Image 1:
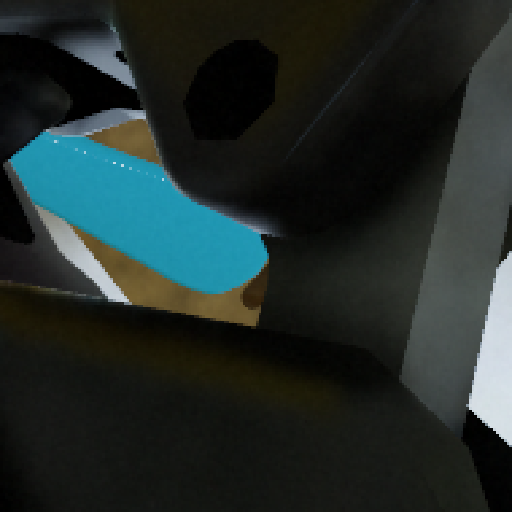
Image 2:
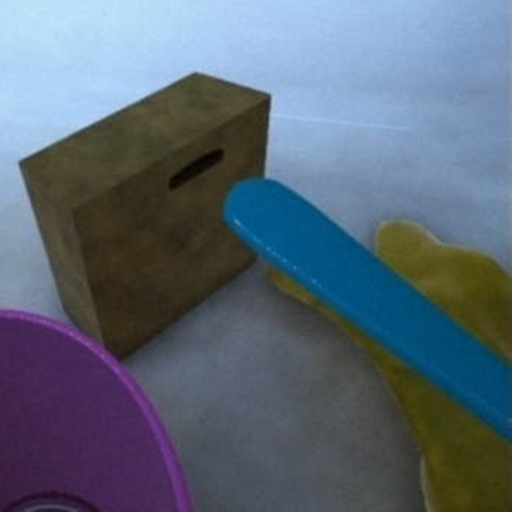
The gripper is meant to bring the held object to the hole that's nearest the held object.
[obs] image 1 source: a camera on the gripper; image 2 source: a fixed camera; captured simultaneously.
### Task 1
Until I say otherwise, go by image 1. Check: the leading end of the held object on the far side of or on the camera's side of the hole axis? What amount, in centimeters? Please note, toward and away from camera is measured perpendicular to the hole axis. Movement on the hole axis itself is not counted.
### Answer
Camera's side, 0.05 cm

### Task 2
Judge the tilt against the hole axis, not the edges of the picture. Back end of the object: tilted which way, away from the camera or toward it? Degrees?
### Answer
Away from the camera, 16°

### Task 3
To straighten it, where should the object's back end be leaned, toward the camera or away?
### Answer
It should be leaned toward the camera.

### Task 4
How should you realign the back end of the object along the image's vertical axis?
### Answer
Tilt it down
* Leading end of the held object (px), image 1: x=255, y=264
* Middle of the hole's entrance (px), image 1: x=280, y=270
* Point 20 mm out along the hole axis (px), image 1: x=244, y=261
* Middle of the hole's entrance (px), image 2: x=196, y=167
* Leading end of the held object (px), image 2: x=234, y=187
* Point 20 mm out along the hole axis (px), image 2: x=250, y=195
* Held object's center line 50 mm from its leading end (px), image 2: x=413, y=324
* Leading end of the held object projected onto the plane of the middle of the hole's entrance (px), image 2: x=196, y=166
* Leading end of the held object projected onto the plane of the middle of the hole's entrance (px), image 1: x=282, y=271

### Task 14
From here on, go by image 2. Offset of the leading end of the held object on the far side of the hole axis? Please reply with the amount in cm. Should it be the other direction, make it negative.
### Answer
-0.04
